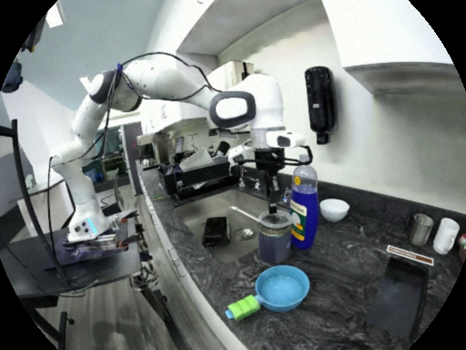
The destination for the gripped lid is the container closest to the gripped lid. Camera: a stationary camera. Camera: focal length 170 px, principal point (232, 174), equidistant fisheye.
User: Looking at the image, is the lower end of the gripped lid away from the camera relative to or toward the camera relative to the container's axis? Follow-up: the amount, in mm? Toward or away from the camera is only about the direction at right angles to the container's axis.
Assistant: Hard to tell from this view: probably between 2.0 mm toward and 19.0 mm away. I'd look again from closer, or from another side.

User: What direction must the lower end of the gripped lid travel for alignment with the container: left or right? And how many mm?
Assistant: Unclear from this view: somewhere between 4.0 mm left and 8.0 mm right. I'd look again from closer, or from another side.

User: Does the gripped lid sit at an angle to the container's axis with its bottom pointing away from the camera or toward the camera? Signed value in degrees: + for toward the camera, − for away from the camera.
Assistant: 2

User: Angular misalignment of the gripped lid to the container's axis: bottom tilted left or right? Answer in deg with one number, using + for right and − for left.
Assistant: -3

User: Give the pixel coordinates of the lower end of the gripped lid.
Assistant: (275, 223)

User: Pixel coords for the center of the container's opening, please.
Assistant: (274, 225)

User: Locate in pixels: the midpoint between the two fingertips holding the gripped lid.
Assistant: (272, 211)

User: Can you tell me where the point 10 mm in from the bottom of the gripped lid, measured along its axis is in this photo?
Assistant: (275, 219)

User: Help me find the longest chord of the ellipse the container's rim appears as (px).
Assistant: 32 px

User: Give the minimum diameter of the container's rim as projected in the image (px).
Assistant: 17 px

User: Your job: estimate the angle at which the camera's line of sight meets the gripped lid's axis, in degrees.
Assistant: 60°

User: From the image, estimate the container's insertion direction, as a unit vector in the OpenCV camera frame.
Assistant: [0.11, 0.96, 0.26]

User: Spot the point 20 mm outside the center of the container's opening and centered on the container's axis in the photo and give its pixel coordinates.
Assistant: (274, 219)

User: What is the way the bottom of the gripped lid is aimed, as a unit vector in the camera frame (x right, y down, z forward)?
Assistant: [0.05, 0.97, 0.24]

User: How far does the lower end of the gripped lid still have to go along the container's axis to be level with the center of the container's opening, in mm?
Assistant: Hard to tell from this far: about 0 to 32 mm. A closer look would help.

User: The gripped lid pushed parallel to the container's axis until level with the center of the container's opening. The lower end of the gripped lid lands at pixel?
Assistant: (275, 224)

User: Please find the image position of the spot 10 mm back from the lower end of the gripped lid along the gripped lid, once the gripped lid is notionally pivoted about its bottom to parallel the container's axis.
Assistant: (275, 220)
